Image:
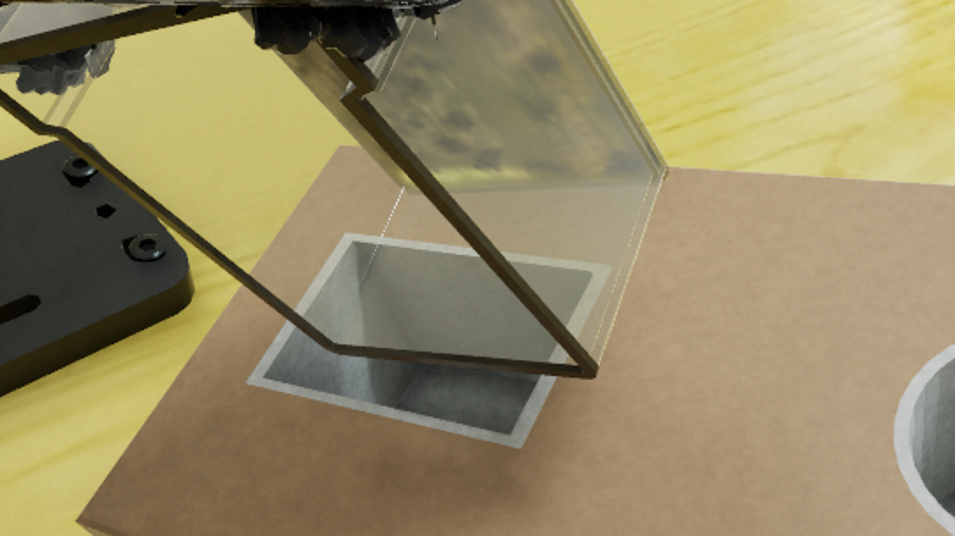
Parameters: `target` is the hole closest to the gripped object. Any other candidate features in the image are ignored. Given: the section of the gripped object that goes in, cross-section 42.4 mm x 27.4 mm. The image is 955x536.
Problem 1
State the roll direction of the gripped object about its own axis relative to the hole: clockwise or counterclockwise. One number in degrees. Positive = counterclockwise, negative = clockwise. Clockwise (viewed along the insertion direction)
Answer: 1
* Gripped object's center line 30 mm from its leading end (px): (353, 116)
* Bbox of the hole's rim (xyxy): [262, 240, 594, 436]
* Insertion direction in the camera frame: [0.32, 0.59, 0.74]
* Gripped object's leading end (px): (494, 272)
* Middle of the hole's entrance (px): (422, 326)
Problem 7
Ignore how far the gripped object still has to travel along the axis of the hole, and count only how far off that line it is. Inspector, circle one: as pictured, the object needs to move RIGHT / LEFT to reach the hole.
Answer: Left
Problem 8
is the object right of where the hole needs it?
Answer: yes
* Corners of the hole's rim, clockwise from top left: (351, 240), (594, 271), (513, 436), (262, 377)
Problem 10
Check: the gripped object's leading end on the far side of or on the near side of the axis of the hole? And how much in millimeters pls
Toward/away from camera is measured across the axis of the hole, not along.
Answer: Near side, 11.6 mm
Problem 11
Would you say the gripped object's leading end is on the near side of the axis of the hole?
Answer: Yes
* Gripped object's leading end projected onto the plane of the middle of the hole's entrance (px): (525, 340)
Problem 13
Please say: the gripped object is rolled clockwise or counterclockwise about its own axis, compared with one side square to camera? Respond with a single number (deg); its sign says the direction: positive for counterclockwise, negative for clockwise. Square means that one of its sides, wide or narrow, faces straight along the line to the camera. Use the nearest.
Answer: 36
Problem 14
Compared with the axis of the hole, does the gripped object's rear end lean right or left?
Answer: Left
